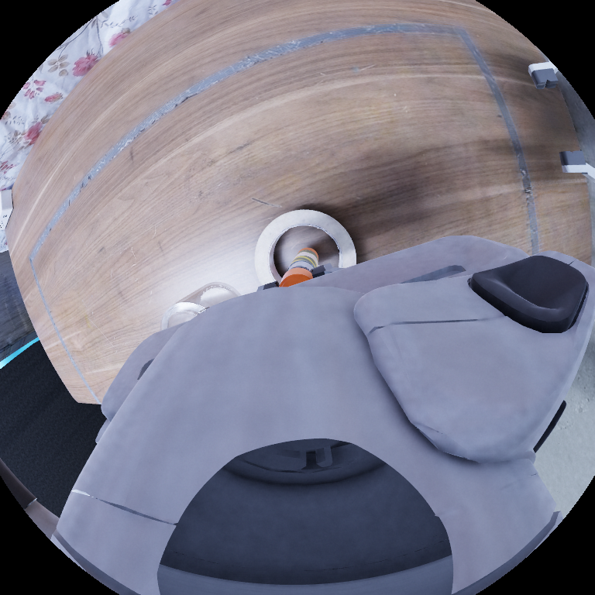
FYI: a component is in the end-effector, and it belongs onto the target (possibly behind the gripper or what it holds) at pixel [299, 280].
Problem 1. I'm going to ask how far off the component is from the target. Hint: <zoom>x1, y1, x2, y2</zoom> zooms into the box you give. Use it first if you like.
<zoom>260, 230, 360, 330</zoom>
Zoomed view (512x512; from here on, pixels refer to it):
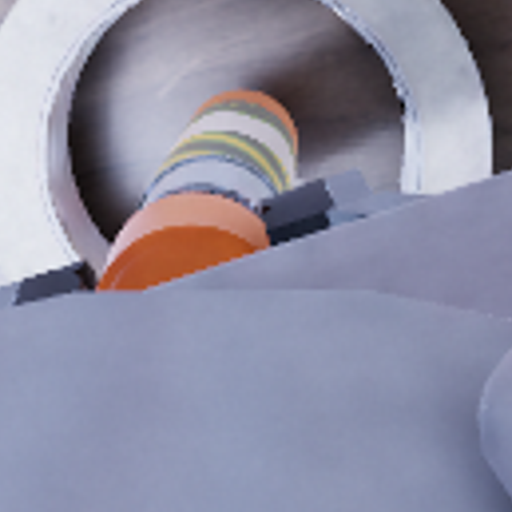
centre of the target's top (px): [201, 259]
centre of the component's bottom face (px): [195, 280]
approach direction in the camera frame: [0.10, -0.34, 0.93]
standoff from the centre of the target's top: 10.4 mm
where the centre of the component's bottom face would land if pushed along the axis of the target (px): [202, 260]
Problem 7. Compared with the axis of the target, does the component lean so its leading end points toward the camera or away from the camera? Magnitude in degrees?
away, 4°
